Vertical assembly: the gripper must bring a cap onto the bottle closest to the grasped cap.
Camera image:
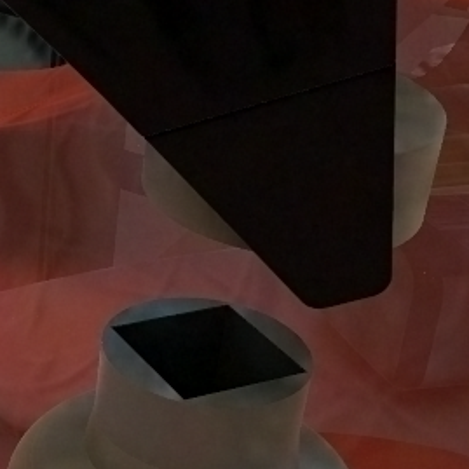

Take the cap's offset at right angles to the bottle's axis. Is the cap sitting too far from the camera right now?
Yes

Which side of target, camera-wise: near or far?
Far.

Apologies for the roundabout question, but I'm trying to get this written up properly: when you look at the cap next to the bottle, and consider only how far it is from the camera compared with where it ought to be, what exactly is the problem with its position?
It's too far from the camera

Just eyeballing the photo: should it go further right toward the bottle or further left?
It should go further left.

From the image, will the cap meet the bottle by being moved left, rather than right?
Yes
